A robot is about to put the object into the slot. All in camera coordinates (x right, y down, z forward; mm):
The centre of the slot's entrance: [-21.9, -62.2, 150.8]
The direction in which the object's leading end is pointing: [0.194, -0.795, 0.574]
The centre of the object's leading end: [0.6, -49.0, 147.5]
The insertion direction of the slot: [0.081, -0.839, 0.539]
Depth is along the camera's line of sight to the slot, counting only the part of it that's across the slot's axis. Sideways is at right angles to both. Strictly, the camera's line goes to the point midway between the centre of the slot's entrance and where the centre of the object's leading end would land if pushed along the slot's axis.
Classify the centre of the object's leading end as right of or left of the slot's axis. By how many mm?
right, 23.8 mm
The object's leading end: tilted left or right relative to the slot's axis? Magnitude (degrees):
right, 7 deg
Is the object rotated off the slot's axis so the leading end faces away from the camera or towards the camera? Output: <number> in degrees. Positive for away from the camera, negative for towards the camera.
2
